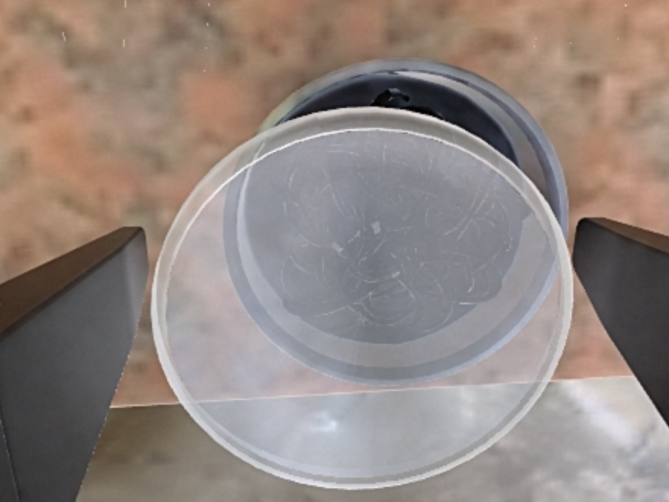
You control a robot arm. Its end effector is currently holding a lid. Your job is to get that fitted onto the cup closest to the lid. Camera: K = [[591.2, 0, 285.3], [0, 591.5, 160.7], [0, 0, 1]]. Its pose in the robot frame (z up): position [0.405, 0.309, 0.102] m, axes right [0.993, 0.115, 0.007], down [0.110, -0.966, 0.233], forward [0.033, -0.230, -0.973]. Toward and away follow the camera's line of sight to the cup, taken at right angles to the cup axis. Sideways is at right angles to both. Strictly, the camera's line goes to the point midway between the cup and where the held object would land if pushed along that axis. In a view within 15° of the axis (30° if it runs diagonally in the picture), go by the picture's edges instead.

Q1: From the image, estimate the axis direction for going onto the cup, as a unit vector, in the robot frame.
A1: [0.00, 0.00, -1.00]
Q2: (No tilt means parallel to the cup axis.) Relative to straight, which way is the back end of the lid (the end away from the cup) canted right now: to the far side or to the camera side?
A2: Far side
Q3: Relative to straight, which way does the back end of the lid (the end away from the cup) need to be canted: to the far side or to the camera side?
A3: Camera side
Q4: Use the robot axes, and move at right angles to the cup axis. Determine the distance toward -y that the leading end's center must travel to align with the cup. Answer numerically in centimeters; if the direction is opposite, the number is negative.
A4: -1.02
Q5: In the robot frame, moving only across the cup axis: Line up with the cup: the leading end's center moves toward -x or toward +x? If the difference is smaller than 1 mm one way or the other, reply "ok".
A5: +x
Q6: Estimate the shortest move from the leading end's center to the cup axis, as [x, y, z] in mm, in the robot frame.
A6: [9.2, 10.2, 0.0]
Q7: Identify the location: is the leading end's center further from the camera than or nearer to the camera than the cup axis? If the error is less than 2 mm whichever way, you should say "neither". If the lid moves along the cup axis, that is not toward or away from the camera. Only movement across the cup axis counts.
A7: Further
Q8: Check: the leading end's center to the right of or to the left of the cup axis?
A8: Left
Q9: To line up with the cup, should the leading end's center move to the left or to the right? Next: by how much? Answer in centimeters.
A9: Right, 1.29 cm
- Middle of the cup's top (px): (396, 234)
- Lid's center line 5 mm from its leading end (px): (362, 319)
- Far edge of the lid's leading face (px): (421, 457)
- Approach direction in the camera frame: [-0.01, -0.23, 0.97]
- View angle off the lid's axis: 31 degrees
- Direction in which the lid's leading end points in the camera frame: [-0.01, -0.29, 0.96]
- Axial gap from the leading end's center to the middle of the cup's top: 1.65 cm
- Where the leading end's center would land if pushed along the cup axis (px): (349, 272)
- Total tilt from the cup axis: 3 degrees
